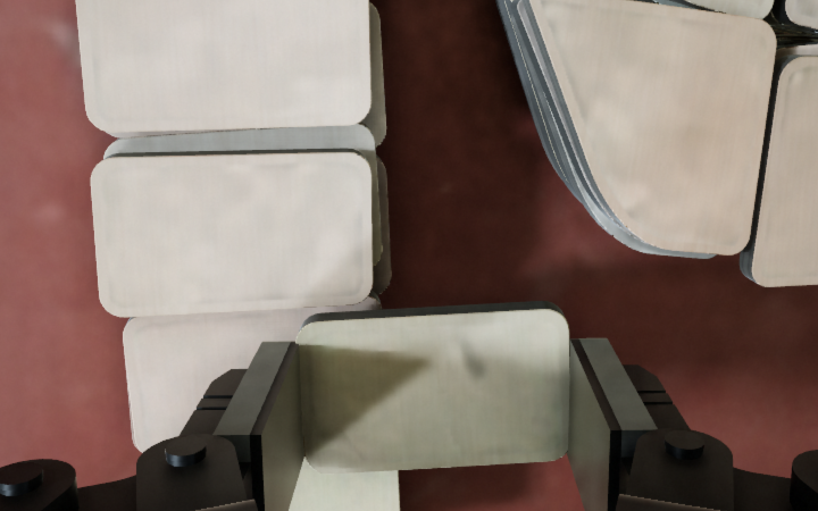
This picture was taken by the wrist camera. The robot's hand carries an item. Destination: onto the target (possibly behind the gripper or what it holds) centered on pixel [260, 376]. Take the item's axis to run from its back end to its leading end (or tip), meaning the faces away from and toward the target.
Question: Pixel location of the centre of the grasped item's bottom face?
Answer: x=435, y=381
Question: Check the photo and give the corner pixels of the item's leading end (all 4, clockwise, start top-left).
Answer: x=297, y=313, x=564, y=299, x=568, y=447, x=309, y=462
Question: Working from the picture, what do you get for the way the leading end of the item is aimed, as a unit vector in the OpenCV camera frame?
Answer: [-0.03, -0.17, 0.98]
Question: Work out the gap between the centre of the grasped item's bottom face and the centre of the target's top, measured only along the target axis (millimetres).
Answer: 12.7 mm
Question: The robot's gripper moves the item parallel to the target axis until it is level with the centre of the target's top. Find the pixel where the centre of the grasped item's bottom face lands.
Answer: x=425, y=354
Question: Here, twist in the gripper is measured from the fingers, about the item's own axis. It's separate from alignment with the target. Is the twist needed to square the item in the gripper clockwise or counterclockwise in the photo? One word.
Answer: clockwise
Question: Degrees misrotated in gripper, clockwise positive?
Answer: -2.7°
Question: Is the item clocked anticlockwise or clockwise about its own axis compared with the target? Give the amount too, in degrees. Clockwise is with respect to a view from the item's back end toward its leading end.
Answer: Anticlockwise, 0.5°
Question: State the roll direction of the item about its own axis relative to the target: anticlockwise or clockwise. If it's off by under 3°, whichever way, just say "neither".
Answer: neither
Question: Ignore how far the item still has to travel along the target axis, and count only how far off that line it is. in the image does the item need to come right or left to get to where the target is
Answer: left
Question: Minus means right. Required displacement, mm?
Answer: 31.6 mm
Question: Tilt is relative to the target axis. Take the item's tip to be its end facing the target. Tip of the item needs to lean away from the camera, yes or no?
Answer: No
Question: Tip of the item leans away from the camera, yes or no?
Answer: Yes
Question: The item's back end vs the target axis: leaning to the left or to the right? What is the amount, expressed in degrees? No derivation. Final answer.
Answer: Left, 8.6°
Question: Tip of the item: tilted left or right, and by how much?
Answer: Right by 8.6°
